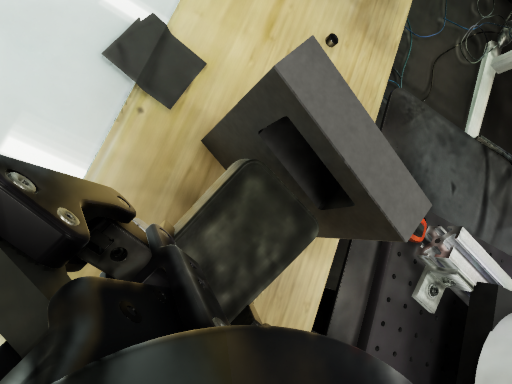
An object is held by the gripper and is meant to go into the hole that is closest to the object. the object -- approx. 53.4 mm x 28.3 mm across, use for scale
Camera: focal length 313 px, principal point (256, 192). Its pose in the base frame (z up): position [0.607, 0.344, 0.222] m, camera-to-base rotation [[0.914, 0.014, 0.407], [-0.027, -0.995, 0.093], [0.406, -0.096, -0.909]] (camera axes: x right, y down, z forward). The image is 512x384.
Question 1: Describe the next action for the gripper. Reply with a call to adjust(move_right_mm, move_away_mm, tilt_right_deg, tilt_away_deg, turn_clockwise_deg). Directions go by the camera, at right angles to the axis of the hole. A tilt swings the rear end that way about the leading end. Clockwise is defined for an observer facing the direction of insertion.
adjust(0.3, -10.4, 0, -15, 1)

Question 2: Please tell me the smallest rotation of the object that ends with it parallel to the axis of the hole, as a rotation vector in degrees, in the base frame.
[-10, 11, -4]

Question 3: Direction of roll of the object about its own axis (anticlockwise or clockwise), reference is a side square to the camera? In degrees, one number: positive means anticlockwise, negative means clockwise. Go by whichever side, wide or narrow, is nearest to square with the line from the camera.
-15.1

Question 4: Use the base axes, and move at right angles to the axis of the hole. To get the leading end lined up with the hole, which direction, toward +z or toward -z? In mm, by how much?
10 mm +z

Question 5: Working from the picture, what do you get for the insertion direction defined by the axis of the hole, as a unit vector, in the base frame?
[0.74, 0.67, 0.00]
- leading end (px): (284, 188)
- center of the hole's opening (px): (304, 167)
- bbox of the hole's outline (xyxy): [257, 113, 357, 210]
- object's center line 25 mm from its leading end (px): (250, 222)
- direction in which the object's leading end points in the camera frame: [0.70, -0.71, 0.10]
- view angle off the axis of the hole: 59.3°
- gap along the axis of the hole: 11 mm
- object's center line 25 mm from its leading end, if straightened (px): (252, 221)
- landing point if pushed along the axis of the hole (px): (297, 174)
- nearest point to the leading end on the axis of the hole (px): (290, 181)
